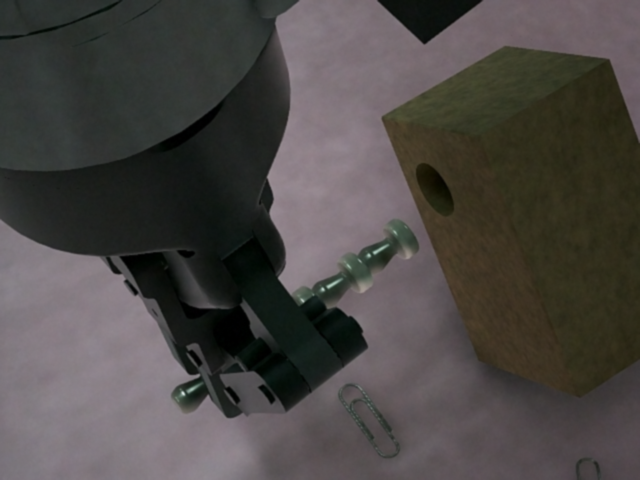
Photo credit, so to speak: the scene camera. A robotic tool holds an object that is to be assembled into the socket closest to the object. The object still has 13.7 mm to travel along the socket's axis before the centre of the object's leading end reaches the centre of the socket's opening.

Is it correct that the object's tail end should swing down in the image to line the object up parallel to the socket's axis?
no
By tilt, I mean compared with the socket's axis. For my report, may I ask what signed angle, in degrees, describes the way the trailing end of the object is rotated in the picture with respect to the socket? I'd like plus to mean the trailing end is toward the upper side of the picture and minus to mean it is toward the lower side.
-6°
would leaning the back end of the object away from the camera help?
no
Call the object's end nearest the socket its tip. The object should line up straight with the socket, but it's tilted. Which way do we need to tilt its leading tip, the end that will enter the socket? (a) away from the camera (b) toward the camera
a
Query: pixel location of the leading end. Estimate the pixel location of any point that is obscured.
(407, 233)
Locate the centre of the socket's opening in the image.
(434, 189)
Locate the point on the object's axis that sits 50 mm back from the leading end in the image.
(267, 338)
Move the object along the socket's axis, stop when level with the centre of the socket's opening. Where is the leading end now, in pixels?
(446, 210)
